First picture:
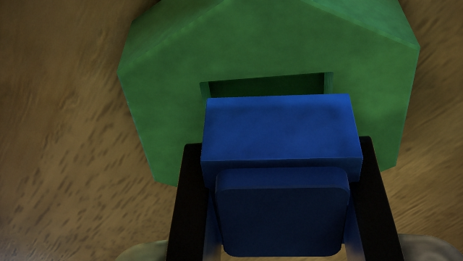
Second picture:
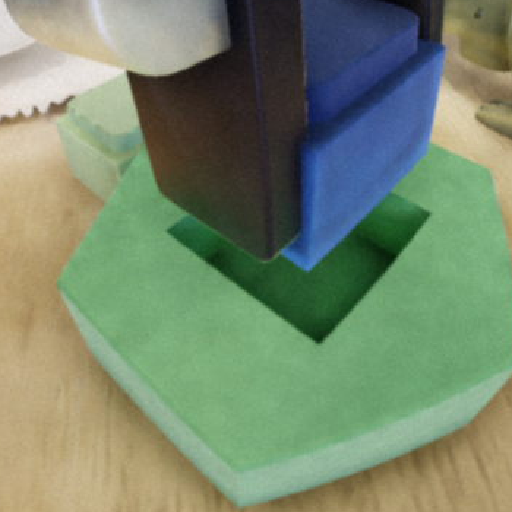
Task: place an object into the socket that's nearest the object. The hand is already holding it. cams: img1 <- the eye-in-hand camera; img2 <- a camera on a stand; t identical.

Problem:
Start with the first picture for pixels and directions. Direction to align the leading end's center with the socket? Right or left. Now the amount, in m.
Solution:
left, 0.002 m
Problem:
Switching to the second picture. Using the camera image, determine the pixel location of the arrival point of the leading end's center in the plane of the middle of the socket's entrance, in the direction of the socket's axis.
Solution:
[292, 207]
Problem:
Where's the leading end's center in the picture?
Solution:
[294, 159]
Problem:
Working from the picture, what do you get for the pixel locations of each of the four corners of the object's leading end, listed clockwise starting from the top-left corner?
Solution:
[155, 166], [283, 86], [427, 152], [306, 273]
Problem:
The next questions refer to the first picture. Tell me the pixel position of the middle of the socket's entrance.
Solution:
[269, 124]
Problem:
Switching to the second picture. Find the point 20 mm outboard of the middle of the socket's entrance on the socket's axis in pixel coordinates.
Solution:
[307, 123]
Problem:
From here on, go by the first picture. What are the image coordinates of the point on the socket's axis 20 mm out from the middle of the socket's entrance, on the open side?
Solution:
[272, 182]
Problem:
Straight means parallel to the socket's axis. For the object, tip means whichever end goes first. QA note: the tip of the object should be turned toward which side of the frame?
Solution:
Left
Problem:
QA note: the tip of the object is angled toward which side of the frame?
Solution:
Right
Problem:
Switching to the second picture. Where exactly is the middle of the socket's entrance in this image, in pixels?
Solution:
[303, 223]
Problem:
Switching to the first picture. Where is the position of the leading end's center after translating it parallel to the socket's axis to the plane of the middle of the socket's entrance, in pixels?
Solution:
[275, 114]
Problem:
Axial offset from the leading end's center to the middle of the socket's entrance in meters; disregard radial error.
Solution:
0.011 m
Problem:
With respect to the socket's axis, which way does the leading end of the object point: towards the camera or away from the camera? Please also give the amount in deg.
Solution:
towards, 1 deg
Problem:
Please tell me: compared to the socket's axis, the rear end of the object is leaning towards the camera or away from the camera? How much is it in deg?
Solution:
away, 1 deg
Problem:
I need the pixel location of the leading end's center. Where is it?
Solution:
[277, 143]
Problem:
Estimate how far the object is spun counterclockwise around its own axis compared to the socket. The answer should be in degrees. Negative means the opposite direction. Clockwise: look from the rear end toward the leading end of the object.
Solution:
-2
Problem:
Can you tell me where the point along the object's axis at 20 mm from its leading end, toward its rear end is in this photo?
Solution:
[280, 210]
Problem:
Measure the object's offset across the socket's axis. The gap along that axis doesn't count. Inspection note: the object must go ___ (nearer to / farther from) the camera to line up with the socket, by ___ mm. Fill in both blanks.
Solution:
Farther from, 4 mm
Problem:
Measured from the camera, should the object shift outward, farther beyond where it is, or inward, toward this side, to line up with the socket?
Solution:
Outward
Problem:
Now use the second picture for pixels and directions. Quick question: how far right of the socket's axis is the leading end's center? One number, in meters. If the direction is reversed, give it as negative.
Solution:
-0.002
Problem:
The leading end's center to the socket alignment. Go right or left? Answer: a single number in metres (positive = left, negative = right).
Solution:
-0.002
